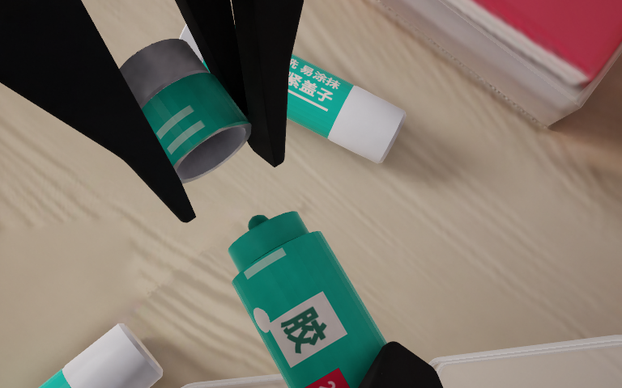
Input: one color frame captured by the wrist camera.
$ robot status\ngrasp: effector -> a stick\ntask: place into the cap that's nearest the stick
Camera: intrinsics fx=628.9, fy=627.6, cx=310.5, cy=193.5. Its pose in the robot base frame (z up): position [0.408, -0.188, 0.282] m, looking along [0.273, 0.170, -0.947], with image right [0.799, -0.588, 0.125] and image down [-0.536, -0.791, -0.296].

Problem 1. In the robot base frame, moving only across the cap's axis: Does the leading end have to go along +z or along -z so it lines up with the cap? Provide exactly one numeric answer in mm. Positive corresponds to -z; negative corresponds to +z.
0.3
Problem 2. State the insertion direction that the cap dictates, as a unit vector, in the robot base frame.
[0.00, 1.00, -0.02]
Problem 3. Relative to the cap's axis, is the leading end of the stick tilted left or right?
right
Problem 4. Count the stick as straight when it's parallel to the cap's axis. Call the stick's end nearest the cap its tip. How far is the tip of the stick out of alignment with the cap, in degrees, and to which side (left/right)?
6 degrees, right
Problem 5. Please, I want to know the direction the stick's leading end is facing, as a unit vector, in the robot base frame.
[0.11, 0.99, -0.04]
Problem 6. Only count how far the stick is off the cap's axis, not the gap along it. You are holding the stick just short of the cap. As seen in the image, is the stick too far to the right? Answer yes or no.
No
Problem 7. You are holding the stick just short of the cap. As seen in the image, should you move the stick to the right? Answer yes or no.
Yes
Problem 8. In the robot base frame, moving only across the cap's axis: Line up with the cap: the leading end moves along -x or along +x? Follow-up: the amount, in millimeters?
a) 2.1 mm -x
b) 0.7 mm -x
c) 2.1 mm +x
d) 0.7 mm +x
d
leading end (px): [253, 216]
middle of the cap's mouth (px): [211, 153]
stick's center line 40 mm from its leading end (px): [336, 360]
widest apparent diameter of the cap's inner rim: 83 px
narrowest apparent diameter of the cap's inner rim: 27 px
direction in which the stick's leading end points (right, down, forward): [-0.50, -0.83, 0.23]
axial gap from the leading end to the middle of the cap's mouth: 19.8 mm
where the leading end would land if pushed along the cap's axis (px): [209, 154]
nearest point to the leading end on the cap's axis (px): [256, 215]
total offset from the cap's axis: 0.8 mm
